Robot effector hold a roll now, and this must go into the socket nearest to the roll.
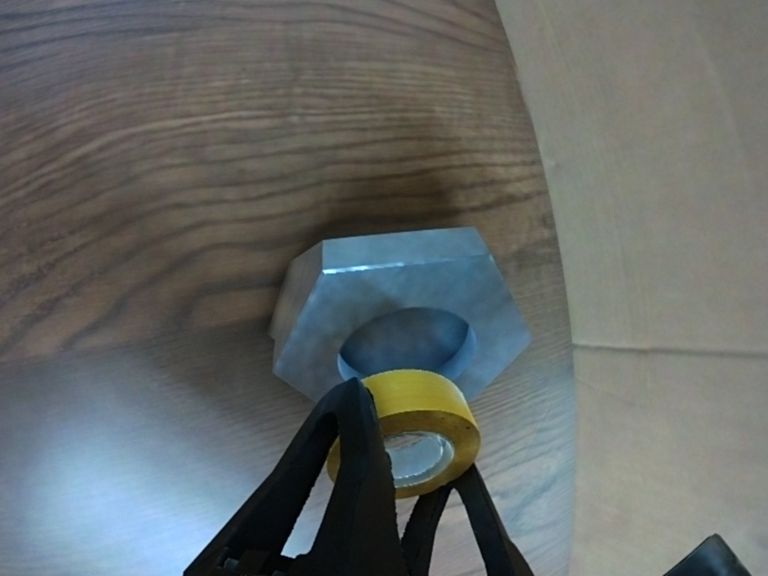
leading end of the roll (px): (395, 422)
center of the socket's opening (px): (408, 358)
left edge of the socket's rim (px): (338, 371)
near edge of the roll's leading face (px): (383, 371)
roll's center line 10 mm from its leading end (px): (400, 442)
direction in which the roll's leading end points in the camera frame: [-0.16, -0.49, 0.86]
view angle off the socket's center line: 51 degrees
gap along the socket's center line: 29.9 mm
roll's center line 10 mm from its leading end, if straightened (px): (399, 445)
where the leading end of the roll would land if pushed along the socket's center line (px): (385, 362)

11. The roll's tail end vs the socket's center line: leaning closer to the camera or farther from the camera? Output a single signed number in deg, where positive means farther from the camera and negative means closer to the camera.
-9

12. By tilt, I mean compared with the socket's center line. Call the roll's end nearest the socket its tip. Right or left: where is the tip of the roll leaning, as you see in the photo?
left

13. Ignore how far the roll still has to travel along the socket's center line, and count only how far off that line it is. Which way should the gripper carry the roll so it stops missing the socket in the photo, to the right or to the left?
It should carry it to the right.

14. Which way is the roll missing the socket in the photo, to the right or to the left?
It's missing it to the left.
